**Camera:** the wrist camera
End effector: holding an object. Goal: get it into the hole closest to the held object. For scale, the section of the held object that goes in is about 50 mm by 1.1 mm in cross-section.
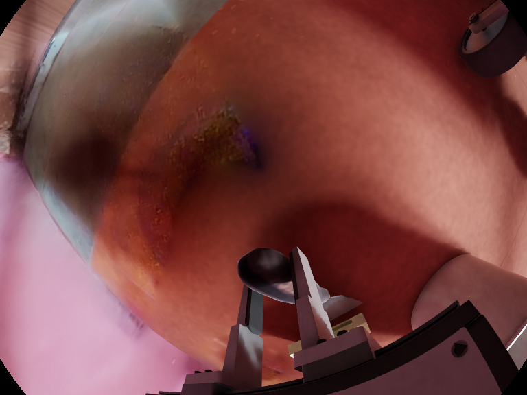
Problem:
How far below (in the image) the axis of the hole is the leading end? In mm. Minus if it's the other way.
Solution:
-10.9
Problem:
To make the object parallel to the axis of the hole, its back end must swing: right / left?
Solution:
right
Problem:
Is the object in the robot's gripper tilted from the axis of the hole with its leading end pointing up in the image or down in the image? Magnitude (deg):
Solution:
17° up
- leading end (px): [345, 312]
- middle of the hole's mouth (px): [333, 329]
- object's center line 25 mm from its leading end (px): [340, 309]
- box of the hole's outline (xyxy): [314, 319, 353, 339]
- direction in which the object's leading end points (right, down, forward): [0.59, 0.57, 0.58]
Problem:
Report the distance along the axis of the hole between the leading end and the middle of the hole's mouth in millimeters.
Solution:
Hard to tell at this size: roughly 6 to 37 mm. A closer look would help.
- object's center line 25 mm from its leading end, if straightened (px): [341, 303]
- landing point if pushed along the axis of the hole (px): [348, 316]
